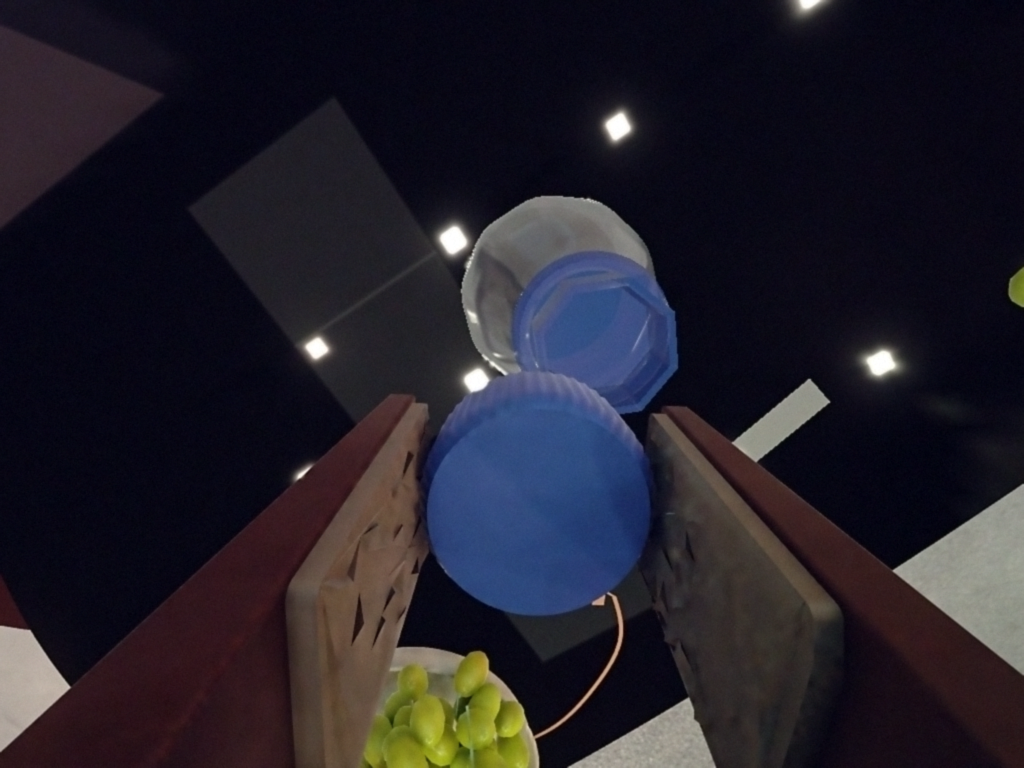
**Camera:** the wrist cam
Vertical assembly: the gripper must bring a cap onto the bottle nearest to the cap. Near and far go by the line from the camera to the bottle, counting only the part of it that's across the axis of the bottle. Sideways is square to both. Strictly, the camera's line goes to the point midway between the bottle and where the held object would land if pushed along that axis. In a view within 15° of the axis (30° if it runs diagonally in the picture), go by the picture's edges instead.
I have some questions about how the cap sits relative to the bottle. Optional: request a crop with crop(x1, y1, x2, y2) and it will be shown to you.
crop(300, 150, 790, 640)
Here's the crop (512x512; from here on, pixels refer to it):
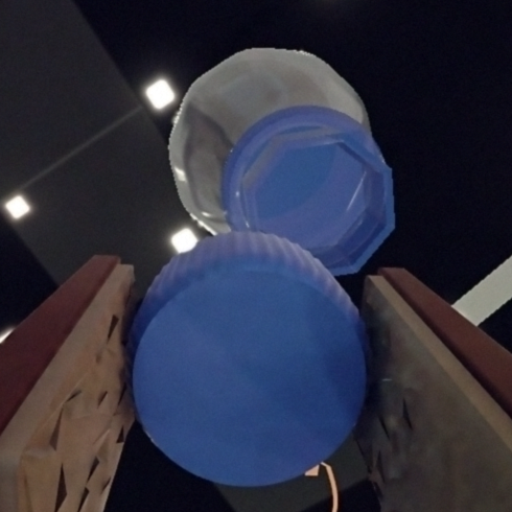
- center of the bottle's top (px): (321, 209)
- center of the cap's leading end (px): (243, 331)
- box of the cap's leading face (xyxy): [140, 230, 346, 424]
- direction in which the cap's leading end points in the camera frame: [0.00, -0.20, 0.98]
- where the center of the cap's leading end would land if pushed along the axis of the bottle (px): (239, 300)
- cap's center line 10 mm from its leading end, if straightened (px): (247, 367)

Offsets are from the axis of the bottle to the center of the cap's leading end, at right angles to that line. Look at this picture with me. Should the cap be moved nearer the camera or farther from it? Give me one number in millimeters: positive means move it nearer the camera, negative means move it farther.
+9.4 mm

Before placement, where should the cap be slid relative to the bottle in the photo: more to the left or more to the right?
It should be slid more to the right.

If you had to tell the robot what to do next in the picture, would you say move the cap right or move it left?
I'd say move it right.

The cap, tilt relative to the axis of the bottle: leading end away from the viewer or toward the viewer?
away

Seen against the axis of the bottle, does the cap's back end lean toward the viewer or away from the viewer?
toward
